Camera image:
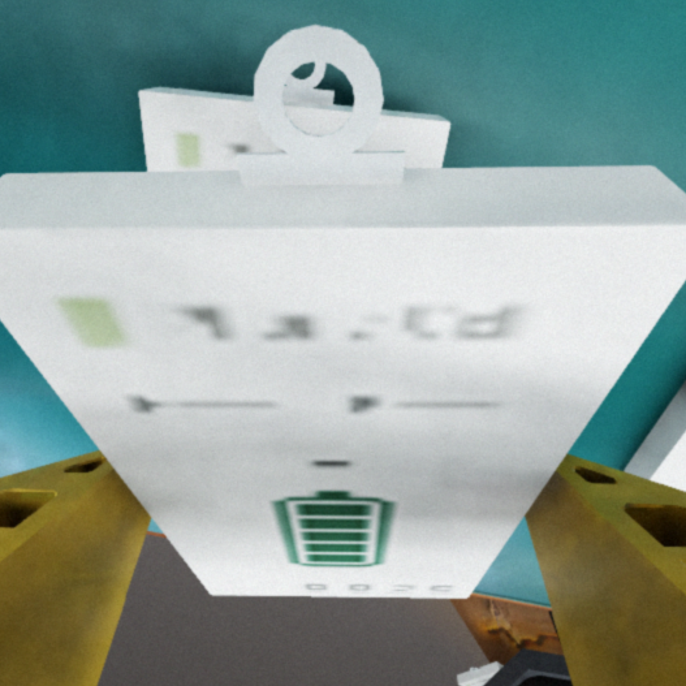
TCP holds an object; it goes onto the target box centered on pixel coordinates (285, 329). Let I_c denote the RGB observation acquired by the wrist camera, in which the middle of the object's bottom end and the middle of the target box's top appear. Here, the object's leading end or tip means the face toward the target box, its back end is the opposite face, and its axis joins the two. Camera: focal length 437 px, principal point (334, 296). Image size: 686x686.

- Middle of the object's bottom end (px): (334, 446)
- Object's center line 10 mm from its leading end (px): (333, 492)
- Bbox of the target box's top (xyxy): [135, 87, 453, 477]
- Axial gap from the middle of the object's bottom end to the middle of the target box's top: 0.0485 m
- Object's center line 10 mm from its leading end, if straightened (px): (333, 485)
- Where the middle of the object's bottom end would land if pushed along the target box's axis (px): (337, 327)
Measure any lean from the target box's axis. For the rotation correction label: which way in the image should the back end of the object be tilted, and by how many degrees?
Left, 2°
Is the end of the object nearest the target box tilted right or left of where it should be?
left
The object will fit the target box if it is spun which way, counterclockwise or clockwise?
clockwise
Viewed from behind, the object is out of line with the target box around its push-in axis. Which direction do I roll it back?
Clockwise
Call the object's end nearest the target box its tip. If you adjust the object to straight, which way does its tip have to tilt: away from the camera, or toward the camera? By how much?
Away from the camera, 14 degrees
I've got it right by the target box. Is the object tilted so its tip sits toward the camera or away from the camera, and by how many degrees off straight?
Tip toward the camera, 14°
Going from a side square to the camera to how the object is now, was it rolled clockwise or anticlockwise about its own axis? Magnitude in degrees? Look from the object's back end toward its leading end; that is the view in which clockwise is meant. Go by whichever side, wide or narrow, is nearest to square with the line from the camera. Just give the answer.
Anticlockwise, 2°
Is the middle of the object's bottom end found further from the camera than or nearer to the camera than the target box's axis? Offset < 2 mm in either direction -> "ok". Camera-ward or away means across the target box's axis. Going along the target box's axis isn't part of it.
Nearer
